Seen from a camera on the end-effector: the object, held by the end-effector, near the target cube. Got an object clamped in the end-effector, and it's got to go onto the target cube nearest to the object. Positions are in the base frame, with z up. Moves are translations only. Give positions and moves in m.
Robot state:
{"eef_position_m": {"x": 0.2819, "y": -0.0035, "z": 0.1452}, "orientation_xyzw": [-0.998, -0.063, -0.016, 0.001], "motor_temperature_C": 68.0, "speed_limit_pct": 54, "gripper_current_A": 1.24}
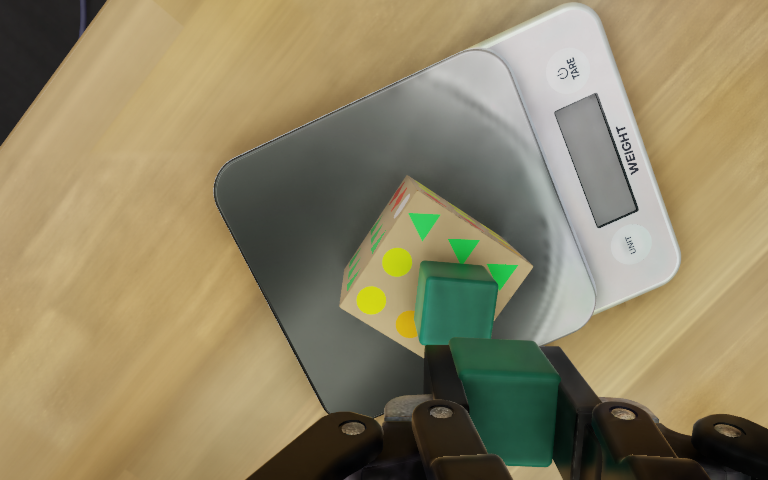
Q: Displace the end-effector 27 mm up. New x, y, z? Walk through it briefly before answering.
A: Now at {"x": 0.2819, "y": -0.0035, "z": 0.1452}
Move by {"x": 0.0000, "y": 0.0000, "z": 0.0270}
x: 0.2819 + 0.0000 = 0.2819
y: -0.0035 + 0.0000 = -0.0035
z: 0.1452 + 0.0270 = 0.1722
Answer: {"x": 0.2819, "y": -0.0035, "z": 0.1722}
